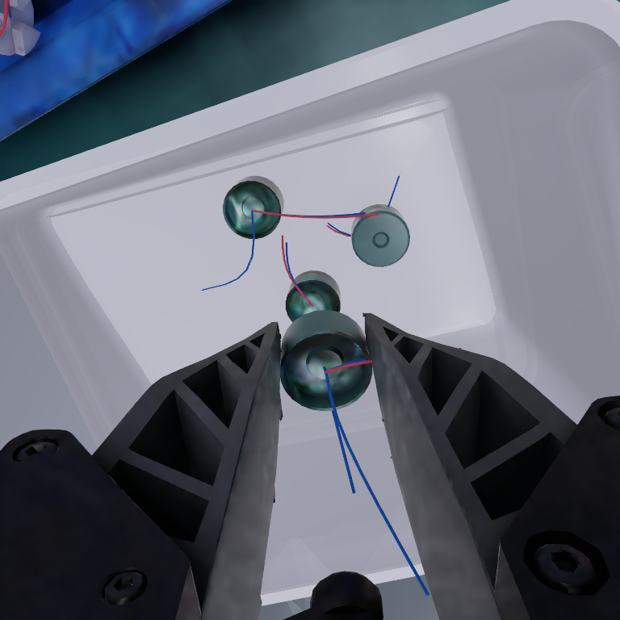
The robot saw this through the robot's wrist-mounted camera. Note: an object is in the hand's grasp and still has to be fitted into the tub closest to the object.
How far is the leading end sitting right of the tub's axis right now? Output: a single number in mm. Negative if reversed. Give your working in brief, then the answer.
Leading end at (323, 347), tub at (259, 382)
Gap along the axis ≈ 1.2 mm
Pushed straight in, it lands at (324, 345)
Its miss has a component of 57.5 px right
Scale that way ≈ 4.27 px/mm
Offset = 57.5 / 4.27 = 13.5 mm
=> +13.5
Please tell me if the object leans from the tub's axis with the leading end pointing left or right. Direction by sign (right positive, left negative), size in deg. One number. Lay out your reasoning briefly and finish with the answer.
Leading end at (323, 347)
30 mm back along its center line: (330, 426)
If it were straight, that would be at (319, 424)
The difference has a component of 11.5 px right
At about 5.58 px/mm, that's 11.5 / 5.58 = 2.1 mm
Its tail end leans asin(2.1 / 30) = 4° that way, so its leading end points left
=> -4
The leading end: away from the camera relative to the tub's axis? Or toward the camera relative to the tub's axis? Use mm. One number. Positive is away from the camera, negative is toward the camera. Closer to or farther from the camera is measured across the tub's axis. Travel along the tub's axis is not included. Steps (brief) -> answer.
Leading end at (323, 347), tub at (259, 382)
Gap along the axis ≈ 1.2 mm
Pushed straight in, it lands at (324, 345)
Its miss has a component of 46.9 px toward the camera
Scale that way ≈ 3.74 px/mm
Offset = 46.9 / 3.74 = 12.5 mm
=> -12.5
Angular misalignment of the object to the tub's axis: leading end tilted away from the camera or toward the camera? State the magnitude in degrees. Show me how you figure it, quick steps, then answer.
Leading end at (323, 347)
30 mm back along its center line: (330, 426)
If it were straight, that would be at (319, 424)
The difference has a component of 0.1 px away from the camera
At about 4.68 px/mm, that's 0.1 / 4.68 = 0.0 mm
Its tail end leans asin(0.0 / 30) = 0° that way
=> 0°
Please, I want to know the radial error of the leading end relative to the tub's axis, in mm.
18.4
